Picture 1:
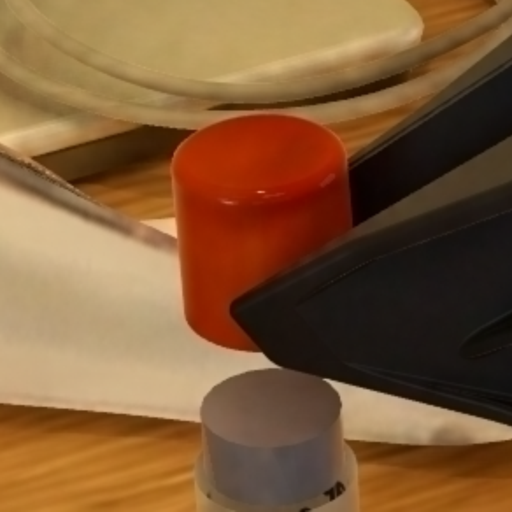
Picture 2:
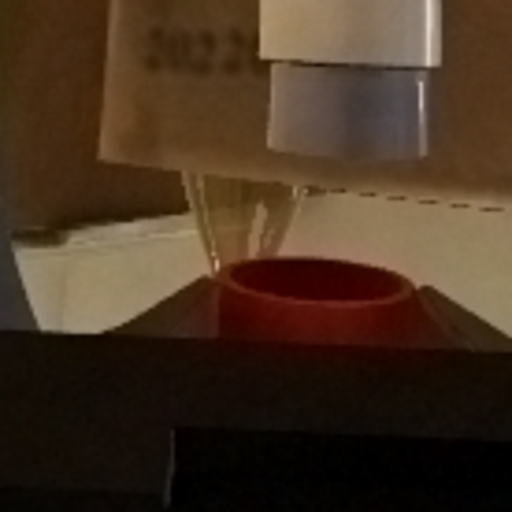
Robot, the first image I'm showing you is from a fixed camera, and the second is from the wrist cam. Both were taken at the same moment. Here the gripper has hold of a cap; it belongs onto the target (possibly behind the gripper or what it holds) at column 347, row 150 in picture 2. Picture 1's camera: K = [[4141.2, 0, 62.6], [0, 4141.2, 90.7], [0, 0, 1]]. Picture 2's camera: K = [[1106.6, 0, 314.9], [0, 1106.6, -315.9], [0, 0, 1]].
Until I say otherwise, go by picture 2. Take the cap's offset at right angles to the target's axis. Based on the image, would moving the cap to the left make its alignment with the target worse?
Yes
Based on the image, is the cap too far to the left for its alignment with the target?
Yes
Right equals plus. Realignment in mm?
4 mm
